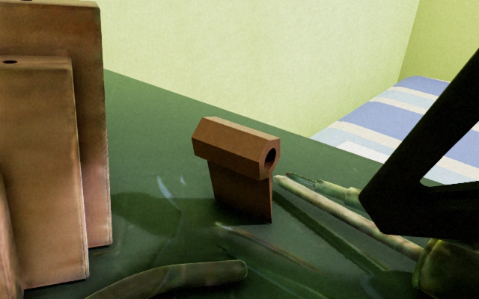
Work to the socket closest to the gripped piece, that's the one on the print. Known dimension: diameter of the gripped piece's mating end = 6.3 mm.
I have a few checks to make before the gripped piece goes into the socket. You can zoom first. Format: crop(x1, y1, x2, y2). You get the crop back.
crop(200, 110, 350, 260)
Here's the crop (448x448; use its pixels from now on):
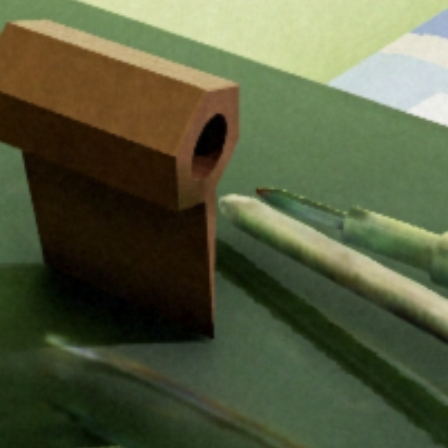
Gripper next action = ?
Move the gripped piece 3.0 mm up in the image and 4.3 mm farther from the camera. Then push it straight in.
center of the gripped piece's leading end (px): x=257, y=190
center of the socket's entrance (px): x=209, y=147
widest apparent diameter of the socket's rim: 70 px
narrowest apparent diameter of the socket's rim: 27 px
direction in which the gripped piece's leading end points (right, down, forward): [-0.83, -0.29, 0.48]
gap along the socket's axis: 9.5 mm
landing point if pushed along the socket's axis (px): x=188, y=165
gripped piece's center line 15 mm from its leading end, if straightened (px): x=373, y=234
